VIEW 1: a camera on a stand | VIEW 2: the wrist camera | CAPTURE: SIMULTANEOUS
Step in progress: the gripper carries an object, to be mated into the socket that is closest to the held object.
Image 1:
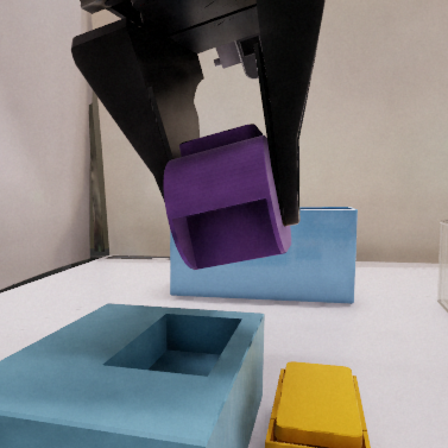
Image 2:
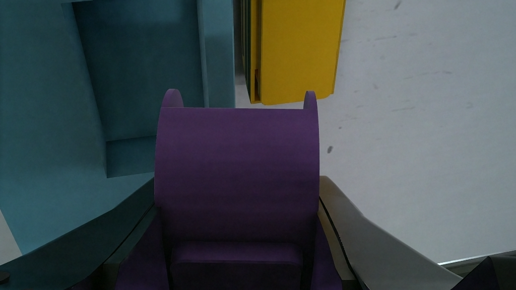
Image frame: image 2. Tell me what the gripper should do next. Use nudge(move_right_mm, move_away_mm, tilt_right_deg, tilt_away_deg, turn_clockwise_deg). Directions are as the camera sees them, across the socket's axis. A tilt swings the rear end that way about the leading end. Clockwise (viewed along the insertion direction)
nudge(-23.6, 1.9, 12, 2, 0)

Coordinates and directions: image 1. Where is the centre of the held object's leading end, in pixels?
(245, 256)

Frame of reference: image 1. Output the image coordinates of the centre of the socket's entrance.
(182, 338)

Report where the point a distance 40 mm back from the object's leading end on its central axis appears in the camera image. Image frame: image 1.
(223, 147)

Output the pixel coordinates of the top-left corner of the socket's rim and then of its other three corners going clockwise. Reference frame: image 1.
(101, 365), (166, 313), (242, 318), (207, 376)

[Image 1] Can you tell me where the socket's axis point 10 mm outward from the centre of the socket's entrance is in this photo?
(182, 313)

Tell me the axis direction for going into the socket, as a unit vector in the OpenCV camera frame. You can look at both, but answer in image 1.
[0.01, 0.98, 0.20]

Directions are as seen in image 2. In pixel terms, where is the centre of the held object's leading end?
(244, 154)

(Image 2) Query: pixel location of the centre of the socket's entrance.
(148, 95)

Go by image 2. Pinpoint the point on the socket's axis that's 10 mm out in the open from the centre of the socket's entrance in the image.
(150, 117)

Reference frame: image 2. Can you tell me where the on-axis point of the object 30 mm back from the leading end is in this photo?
(239, 247)

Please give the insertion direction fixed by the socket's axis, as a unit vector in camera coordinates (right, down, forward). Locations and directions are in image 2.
[-0.19, -0.70, 0.69]

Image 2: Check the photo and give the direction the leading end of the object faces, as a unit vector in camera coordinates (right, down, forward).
[0.02, -0.70, 0.72]

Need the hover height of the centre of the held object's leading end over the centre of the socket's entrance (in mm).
32 mm

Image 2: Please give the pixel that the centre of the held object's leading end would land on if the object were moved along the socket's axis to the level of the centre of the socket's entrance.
(225, 78)

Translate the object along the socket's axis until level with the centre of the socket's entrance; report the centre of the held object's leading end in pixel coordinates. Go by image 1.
(243, 340)

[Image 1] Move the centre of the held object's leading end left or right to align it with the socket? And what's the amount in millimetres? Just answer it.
left, 24 mm

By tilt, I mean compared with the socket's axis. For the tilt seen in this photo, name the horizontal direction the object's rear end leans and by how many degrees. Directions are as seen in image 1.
Left, 12°

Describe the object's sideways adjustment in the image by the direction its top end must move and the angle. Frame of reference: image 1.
Right, 12°
